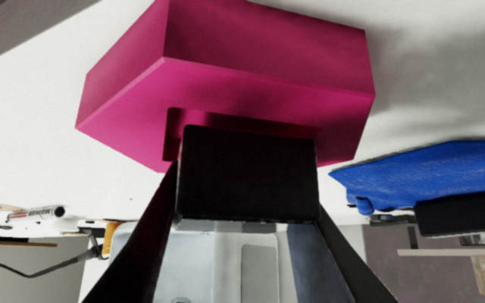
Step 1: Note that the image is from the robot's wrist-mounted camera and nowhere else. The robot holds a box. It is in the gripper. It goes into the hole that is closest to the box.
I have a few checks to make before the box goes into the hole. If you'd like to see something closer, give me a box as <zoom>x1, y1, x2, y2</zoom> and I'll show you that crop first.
<zoom>90, 0, 380, 290</zoom>
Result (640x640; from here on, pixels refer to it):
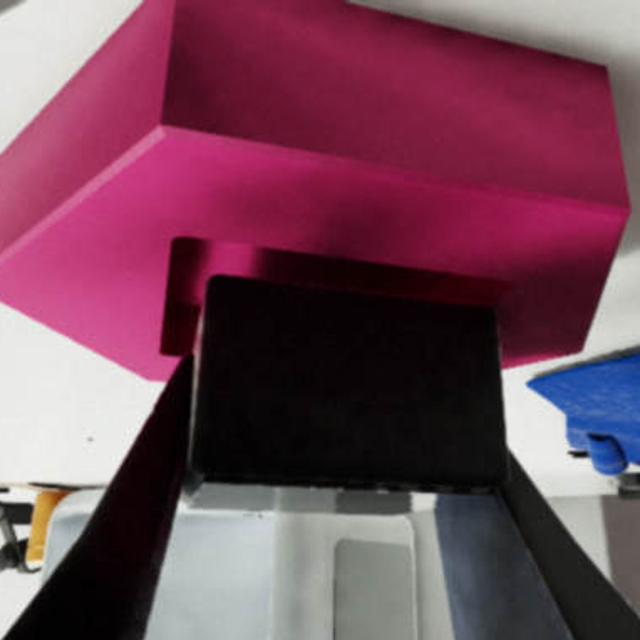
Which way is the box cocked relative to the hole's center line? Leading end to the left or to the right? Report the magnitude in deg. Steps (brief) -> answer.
Leading end at (324, 337)
30 mm back along its center line: (321, 497)
If it were straight, that would be at (321, 497)
The difference has a component of 1.0 px to the left
At about 5.68 px/mm, that's 1.0 / 5.68 = 0.2 mm
Its rear end leans asin(0.2 / 30) = 0° that way
=> 0 degrees
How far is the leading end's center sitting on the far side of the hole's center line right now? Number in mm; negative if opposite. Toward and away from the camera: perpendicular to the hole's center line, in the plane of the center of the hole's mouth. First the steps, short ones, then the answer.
Leading end at (324, 337), hole at (312, 324)
Gap along the axis ≈ 0.5 mm
Pushed straight in, it lands at (324, 334)
Its miss has a component of 10.2 px further from the camera
Scale that way ≈ 1.85 px/mm
Offset = 10.2 / 1.85 = 5.5 mm
=> +5.5
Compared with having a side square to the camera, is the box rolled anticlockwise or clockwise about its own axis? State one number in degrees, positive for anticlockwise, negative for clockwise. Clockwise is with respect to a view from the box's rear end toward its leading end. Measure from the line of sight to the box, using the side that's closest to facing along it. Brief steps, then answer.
Across its leading end, its midline runs from (197, 324) to (440, 349)
Square to the camera, that would run from (199, 334) to (448, 340)
So it's rolled about 14° clockwise
=> -14
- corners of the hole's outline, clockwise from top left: (172, 234), (520, 282), (393, 376), (158, 355)
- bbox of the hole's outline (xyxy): [158, 234, 520, 376]
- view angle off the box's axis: 70 degrees
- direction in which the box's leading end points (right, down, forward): [0.01, -0.94, 0.34]
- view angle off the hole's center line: 69 degrees
